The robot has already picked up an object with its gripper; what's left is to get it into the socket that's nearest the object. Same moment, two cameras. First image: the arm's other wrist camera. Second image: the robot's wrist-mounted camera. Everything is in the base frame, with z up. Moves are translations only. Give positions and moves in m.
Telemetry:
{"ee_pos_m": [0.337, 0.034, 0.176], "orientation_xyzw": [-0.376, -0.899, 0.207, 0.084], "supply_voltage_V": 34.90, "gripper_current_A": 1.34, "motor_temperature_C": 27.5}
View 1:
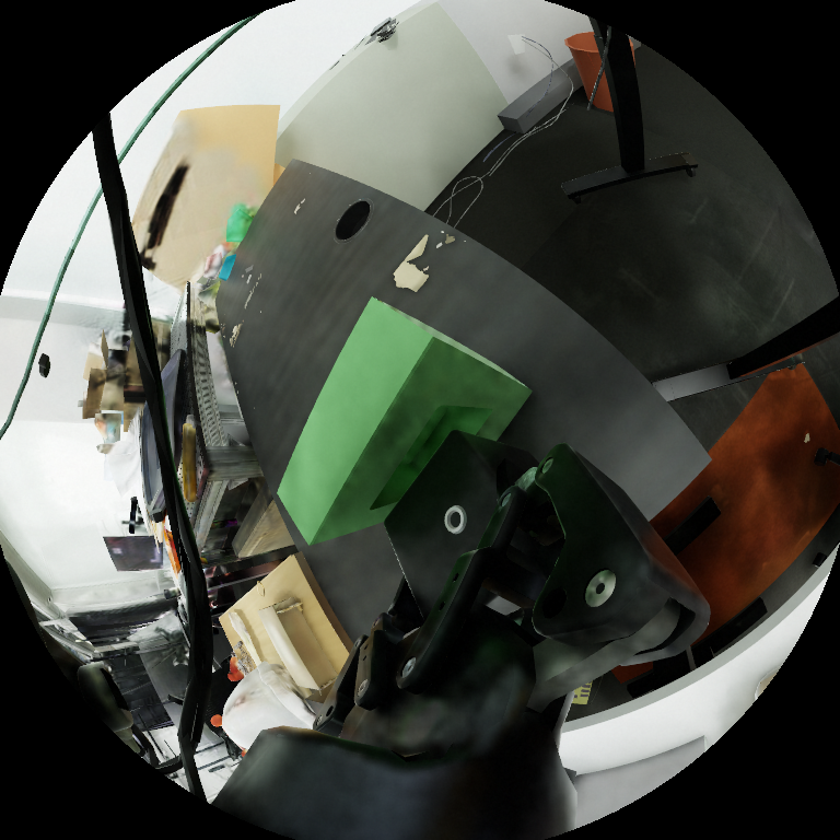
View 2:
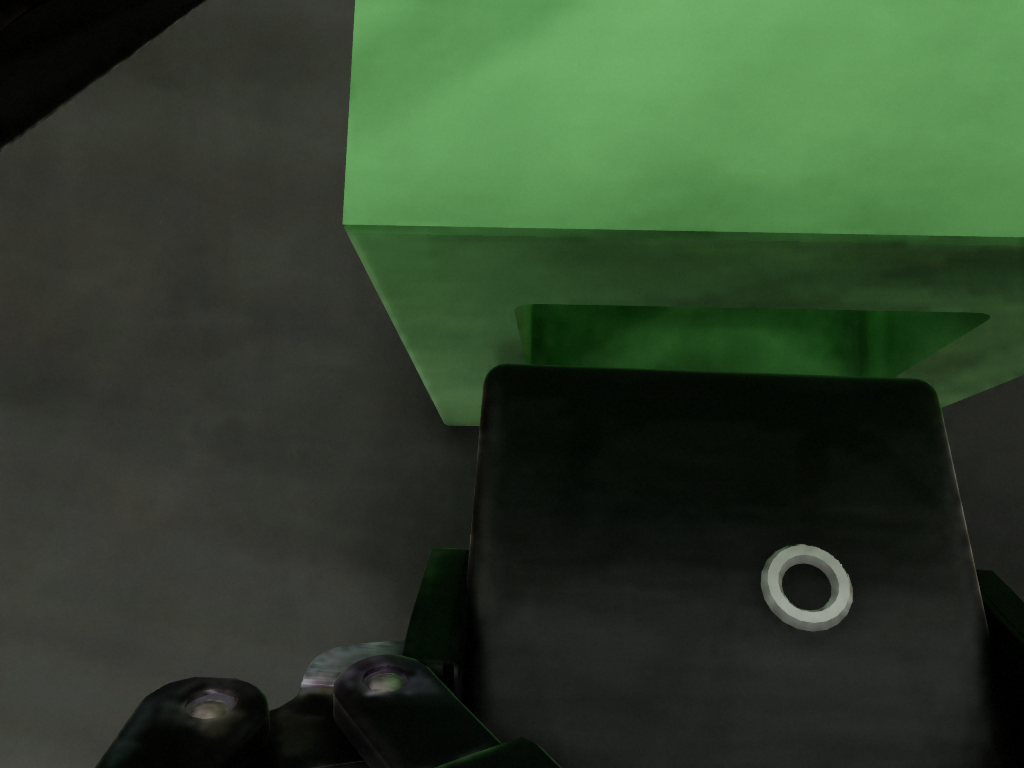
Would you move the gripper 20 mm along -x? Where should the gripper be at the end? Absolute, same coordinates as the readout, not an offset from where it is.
[0.317, 0.034, 0.176]
